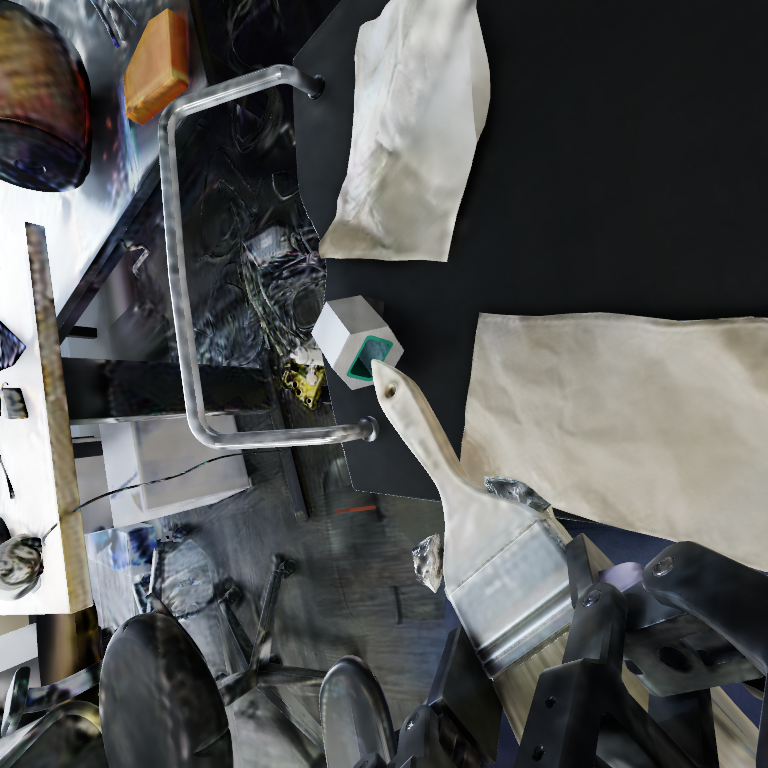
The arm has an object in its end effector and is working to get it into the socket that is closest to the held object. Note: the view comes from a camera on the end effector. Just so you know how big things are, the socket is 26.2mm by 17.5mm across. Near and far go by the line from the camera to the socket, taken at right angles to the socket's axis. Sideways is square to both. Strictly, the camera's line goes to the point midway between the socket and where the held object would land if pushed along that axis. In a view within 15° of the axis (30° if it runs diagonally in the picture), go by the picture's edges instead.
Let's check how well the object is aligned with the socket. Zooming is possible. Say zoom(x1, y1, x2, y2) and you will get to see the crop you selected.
zoom(310, 310, 510, 510)
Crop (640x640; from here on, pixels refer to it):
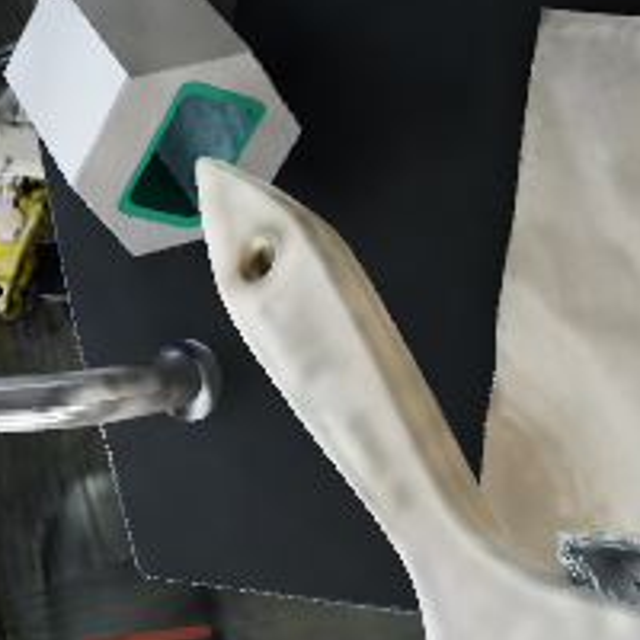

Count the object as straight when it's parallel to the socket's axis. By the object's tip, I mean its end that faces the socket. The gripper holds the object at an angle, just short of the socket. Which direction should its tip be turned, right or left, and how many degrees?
Left, 3 degrees

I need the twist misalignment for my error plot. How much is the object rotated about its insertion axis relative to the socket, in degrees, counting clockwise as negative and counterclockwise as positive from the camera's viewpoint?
-10°

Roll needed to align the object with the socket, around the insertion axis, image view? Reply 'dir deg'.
ccw 10

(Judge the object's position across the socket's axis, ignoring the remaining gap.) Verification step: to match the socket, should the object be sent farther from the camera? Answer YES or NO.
YES

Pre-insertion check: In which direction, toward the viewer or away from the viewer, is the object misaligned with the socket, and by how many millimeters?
Toward the viewer, 4.2 mm
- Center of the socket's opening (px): (191, 157)
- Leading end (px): (219, 168)
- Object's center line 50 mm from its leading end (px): (334, 350)
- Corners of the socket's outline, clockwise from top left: (186, 90), (257, 112), (196, 220), (124, 203)
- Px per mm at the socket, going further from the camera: 3.9
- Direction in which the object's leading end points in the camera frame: [-0.38, -0.61, 0.69]
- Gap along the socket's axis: 12.1 mm
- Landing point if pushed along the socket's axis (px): (194, 135)
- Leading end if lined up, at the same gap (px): (216, 191)
